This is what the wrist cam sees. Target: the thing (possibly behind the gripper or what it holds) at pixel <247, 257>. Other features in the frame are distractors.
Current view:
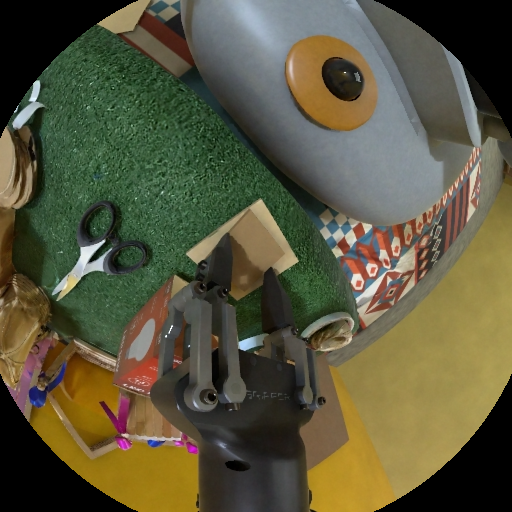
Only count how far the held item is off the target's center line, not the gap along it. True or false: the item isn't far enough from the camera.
True

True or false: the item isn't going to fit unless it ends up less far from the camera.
False

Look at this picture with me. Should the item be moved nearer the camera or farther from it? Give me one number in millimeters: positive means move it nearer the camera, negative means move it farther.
-5.8 mm
